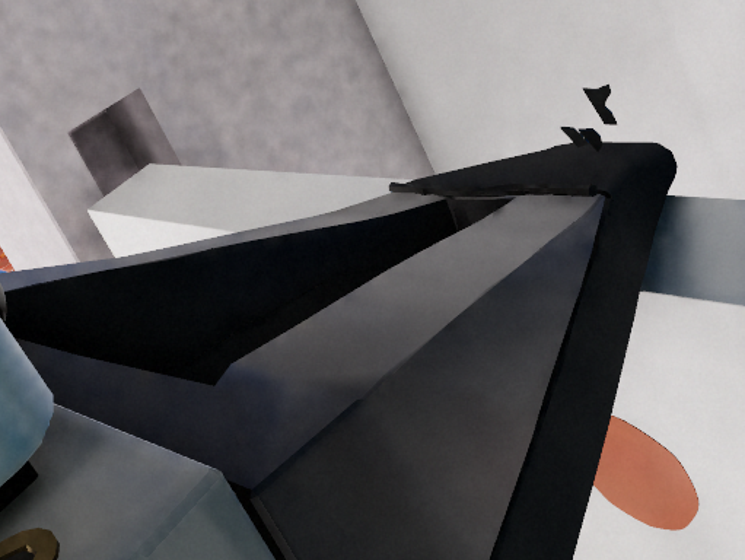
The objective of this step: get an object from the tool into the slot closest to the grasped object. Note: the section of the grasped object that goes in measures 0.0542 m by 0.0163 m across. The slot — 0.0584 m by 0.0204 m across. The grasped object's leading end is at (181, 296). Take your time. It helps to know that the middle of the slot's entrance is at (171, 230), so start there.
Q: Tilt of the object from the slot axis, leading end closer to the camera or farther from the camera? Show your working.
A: Leading end at (181, 296)
50 mm back along its center line: (341, 337)
If it were straight, that would be at (351, 289)
The difference has a component of 11.6 px closer to the camera
At about 4.38 px/mm, that's 11.6 / 4.38 = 2.6 mm
Its back end leans asin(2.6 / 50) = 3° that way, so its leading end points farther from the camera
Answer: Farther

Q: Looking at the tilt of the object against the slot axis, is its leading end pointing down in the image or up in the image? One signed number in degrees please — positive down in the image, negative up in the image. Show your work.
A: Leading end at (181, 296)
50 mm back along its center line: (341, 337)
If it were straight, that would be at (351, 289)
The difference has a component of 45.9 px down in the image
At about 6.05 px/mm, that's 45.9 / 6.05 = 7.6 mm
Its back end leans asin(7.6 / 50) = 9° that way, so its leading end points up in the image
Answer: -9

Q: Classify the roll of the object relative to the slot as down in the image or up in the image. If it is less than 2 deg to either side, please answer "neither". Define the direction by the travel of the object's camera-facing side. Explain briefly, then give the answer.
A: Across its leading end, its midline runs from (152, 320) to (210, 272)
Matched to the slot, that would run from (151, 318) to (211, 274)
So it's rolled about 4° down in the image
Answer: Down

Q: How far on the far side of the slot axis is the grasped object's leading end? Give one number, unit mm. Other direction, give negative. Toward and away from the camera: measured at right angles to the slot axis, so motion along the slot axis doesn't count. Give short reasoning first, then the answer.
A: Leading end at (181, 296), slot at (171, 230)
Gap along the axis ≈ 7.6 mm
Pushed straight in, it lands at (161, 297)
Its miss has a component of 15.6 px closer to the camera
Scale that way ≈ 3.96 px/mm
Offset = 15.6 / 3.96 = 3.9 mm
Answer: -3.9

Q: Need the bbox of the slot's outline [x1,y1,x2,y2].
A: [67, 87, 262, 370]

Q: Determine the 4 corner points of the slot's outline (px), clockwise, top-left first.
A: (67, 132), (139, 87), (262, 316), (202, 370)

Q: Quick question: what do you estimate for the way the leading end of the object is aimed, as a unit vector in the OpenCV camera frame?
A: [-0.60, -0.07, 0.79]
